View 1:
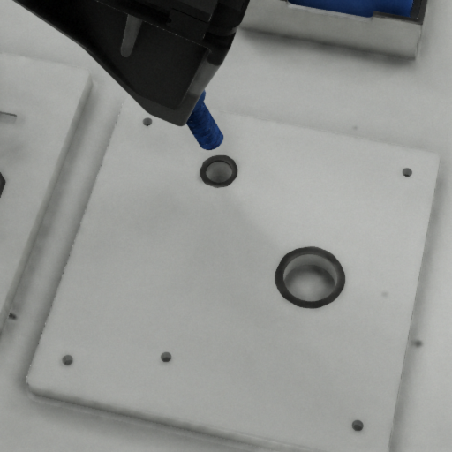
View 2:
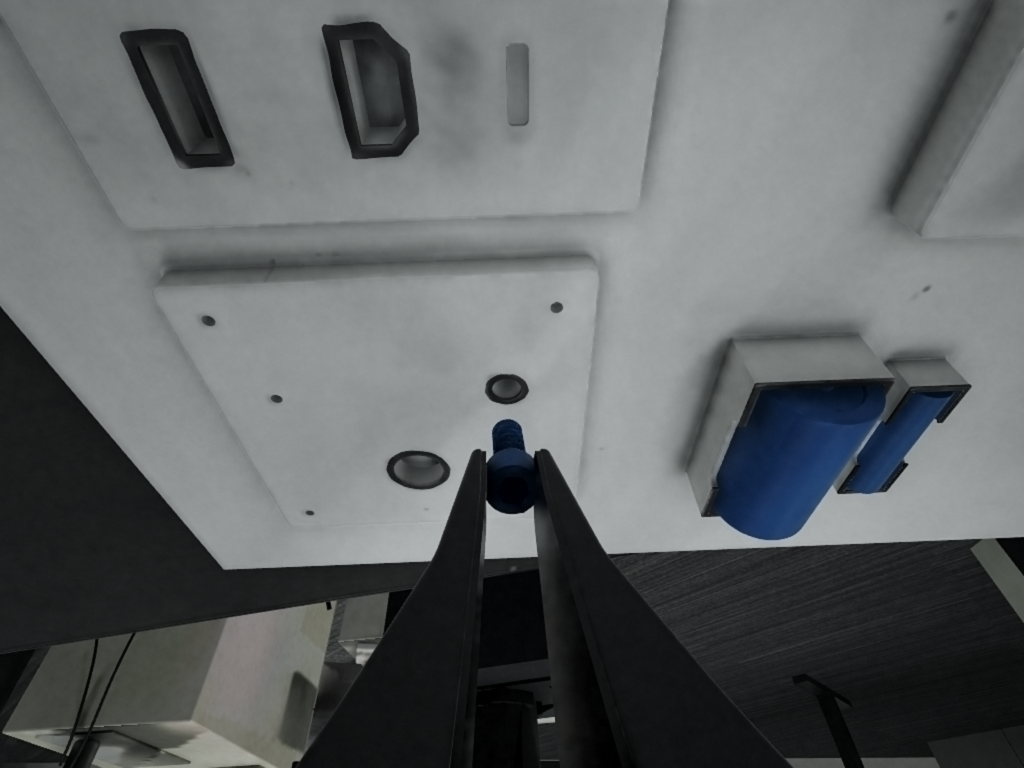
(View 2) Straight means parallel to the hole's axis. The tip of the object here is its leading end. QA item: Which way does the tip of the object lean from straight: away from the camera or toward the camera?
The tip leans 23° away from the camera.
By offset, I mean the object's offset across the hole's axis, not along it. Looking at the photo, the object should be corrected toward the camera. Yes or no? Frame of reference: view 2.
No
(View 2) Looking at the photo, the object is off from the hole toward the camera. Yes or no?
Yes
